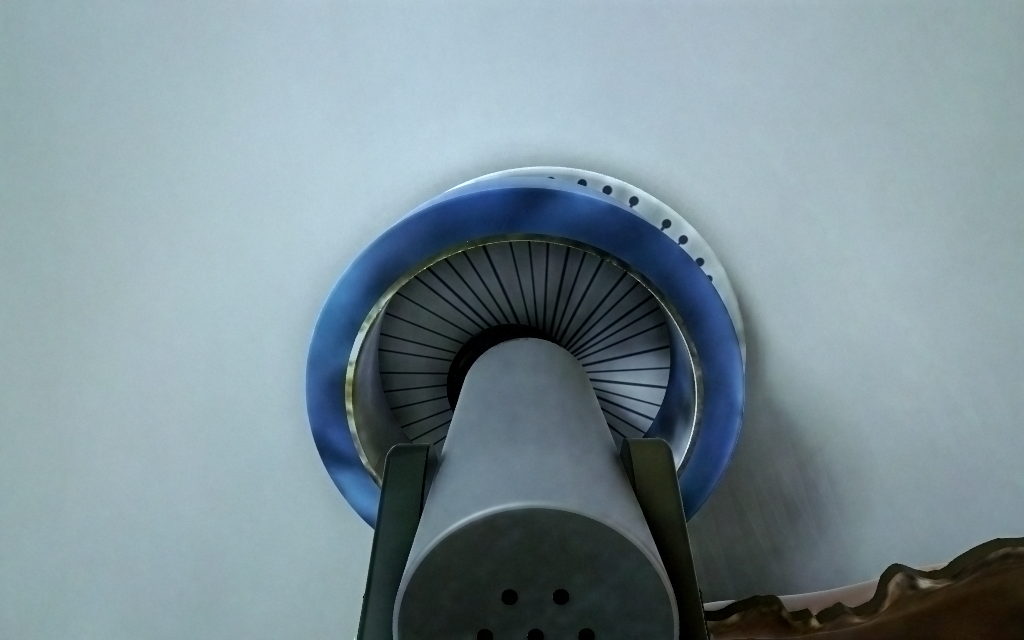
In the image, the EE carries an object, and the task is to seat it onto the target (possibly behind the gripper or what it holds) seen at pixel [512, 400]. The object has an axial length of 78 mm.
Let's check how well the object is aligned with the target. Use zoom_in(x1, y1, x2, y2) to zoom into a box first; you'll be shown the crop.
zoom_in(330, 100, 870, 640)
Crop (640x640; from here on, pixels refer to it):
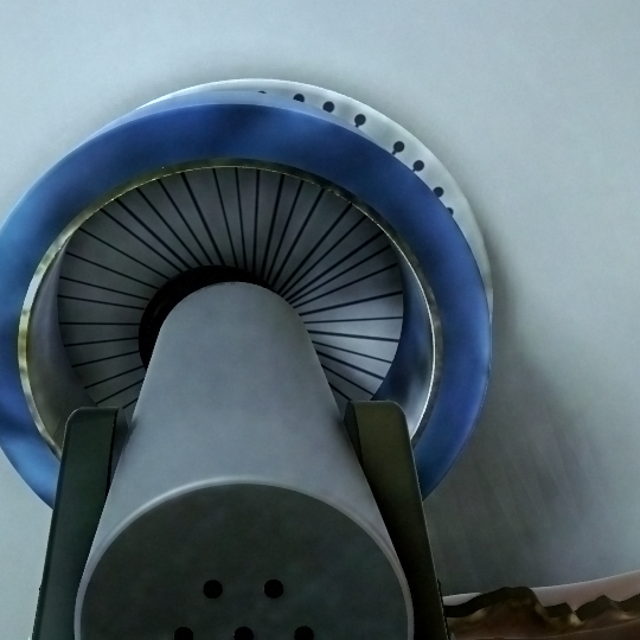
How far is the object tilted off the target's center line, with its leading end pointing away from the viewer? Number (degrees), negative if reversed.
7.6
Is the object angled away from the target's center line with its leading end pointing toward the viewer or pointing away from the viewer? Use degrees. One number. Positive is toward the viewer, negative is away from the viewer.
-7.6
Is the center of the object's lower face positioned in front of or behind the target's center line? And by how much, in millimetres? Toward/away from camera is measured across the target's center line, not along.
1.1 mm in front
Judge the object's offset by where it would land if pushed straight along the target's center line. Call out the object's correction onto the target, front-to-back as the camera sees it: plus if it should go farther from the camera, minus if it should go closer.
+1.1 mm
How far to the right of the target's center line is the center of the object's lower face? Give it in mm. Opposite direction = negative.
3.6
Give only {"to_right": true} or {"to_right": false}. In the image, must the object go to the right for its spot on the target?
{"to_right": false}
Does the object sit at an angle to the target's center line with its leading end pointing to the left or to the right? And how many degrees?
0.3° left
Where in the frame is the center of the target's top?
(215, 355)
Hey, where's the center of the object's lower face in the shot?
(233, 358)
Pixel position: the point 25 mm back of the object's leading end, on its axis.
(235, 407)
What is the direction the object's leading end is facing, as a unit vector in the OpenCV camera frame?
[0.01, -0.19, 0.98]
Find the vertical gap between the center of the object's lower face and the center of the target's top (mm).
3.2
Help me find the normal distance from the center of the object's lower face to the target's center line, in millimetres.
3.7
